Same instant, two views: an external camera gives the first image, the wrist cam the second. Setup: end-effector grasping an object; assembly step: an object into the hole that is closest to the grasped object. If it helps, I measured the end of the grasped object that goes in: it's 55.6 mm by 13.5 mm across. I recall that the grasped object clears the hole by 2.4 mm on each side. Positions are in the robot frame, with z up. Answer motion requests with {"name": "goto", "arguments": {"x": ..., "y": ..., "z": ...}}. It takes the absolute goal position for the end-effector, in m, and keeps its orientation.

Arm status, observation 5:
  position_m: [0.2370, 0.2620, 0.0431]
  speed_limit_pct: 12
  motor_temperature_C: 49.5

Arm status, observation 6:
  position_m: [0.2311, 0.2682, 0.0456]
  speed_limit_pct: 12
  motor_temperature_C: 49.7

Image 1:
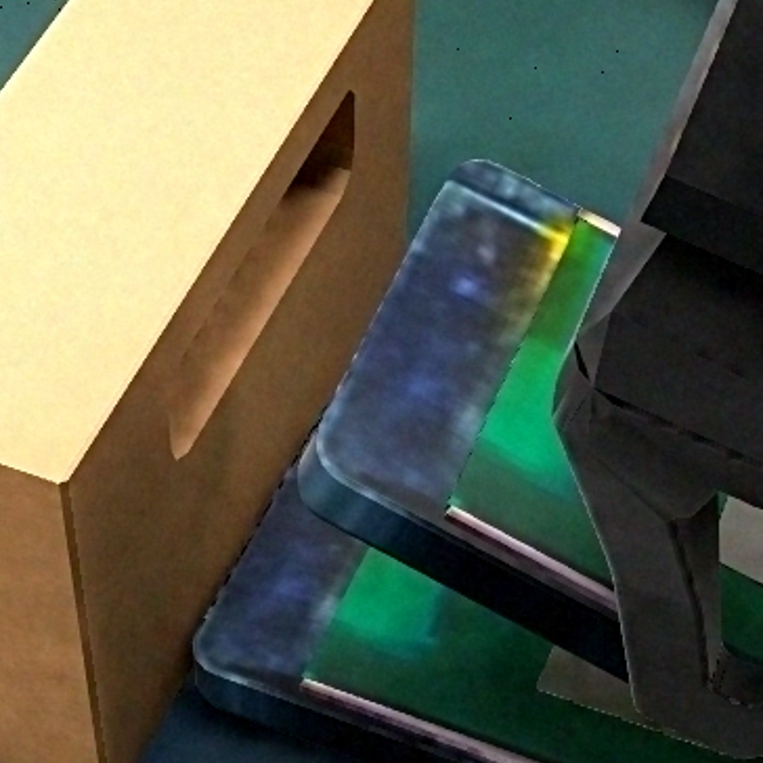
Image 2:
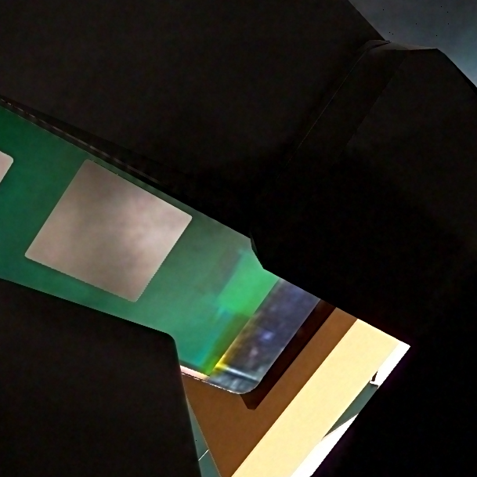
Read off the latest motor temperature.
49.7 C
